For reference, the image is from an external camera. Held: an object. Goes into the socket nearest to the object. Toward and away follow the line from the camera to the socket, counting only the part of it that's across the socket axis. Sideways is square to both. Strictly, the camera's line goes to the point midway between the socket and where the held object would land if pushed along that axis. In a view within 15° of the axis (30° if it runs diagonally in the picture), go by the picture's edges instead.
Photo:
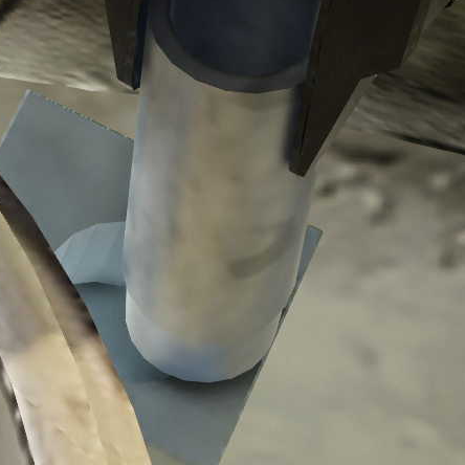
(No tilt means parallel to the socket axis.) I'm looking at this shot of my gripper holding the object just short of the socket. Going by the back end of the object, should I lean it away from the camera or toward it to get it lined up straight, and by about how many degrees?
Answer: Toward the camera, 1.5°
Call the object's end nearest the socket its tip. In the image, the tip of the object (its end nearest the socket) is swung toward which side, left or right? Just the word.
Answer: right
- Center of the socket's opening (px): (129, 300)
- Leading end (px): (201, 317)
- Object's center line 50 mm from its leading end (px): (228, 133)
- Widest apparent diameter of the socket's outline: 179 px
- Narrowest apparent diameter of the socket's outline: 155 px
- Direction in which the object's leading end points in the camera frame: [-0.01, 0.54, 0.84]
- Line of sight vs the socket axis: 29.1°
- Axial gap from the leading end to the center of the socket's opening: 0.004 m
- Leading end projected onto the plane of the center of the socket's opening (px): (195, 327)
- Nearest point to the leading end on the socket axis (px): (134, 290)
